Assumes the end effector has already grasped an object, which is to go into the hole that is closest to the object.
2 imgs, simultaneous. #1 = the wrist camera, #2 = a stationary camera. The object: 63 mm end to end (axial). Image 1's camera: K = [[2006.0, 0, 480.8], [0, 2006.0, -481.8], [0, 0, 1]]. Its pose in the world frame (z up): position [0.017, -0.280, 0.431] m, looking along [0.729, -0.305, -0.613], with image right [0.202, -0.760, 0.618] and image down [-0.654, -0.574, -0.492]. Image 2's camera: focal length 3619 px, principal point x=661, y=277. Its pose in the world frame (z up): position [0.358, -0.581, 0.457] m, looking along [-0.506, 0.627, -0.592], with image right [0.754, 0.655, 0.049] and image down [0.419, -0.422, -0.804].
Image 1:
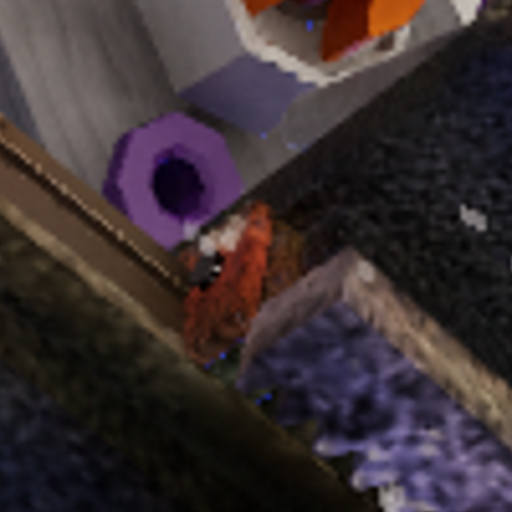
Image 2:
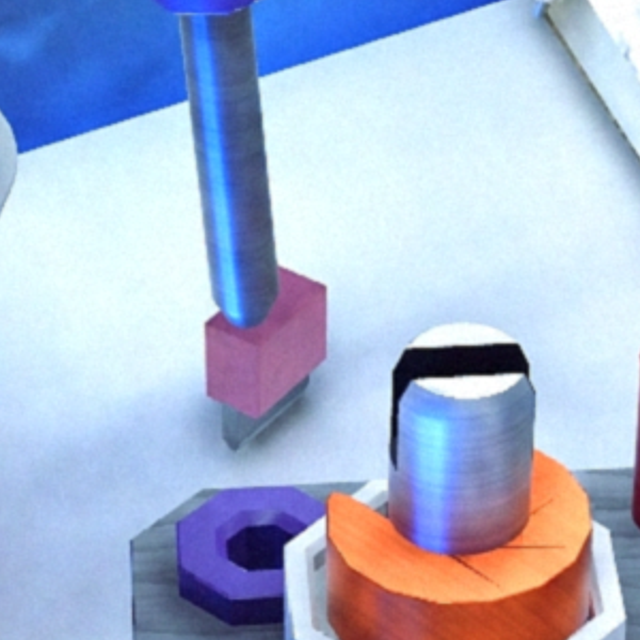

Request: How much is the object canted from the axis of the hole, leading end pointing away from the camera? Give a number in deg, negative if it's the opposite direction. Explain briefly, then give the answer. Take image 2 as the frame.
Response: If it were straight, the object would be seen about 53° from end-on
It's seen about 52° from end-on
Its rear end leans 53 - 52 = 1° towards the camera, so its leading end points away from the camera
=> 1
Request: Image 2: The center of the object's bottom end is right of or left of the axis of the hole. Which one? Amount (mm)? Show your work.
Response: Leading end at x=248, y=317, hole at x=261, y=539
Gap along the axis ≈ 27.9 mm
Pushed straight in, it lands at x=253, y=525
Its miss has a component of 8.6 px left
Scale that way ≈ 9.42 px/mm
Offset = 8.6 / 9.42 = 0.9 mm
=> left, 0.9 mm
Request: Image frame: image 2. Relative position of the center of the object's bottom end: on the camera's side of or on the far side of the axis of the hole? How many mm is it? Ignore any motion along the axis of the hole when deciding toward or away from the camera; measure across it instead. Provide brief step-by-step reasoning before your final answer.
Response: Image 2: leading end at x=248, y=317, hole at x=261, y=539
Image 1: leading end at x=292, y=131, hole at x=182, y=184
Let g be the gap along the axis, d the offset away from image 2's camera, and s the offset to the right in image 2
s ≈ -0.9 mm
In image 2 it looks 22.7 mm out along the axis: 0.76 g + 0.65 d = 22.7
In image 1 it looks 14.1 mm out along the axis: 0.58 g - 0.81 d + 0.07 s = 14.1
Solving: g = 27.8 mm, d = 2.4 mm
=> far side, 2.4 mm
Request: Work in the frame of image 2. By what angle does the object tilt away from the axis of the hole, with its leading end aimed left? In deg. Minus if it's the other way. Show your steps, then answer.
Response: Leading end at x=248, y=317
30 mm back along its center line: x=222, y=76
If it were straight, that would be at x=242, y=72
The difference has a component of 20.7 px left
At about 10.33 px/mm, that's 20.7 / 10.33 = 2.0 mm
Its rear end leans asin(2.0 / 30) = 4° that way, so its leading end points right
=> -4
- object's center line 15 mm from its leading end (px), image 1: x=369, y=99
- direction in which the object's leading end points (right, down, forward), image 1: [-0.66, 0.43, 0.62]
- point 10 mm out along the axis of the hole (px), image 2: x=260, y=467
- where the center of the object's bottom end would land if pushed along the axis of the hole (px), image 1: x=170, y=197
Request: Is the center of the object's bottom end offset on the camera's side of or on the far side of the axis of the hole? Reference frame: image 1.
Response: camera's side
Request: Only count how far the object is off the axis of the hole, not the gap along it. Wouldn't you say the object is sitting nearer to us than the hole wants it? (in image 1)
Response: Yes
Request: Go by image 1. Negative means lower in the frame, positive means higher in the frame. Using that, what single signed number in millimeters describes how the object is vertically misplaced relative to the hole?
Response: -0.7 mm
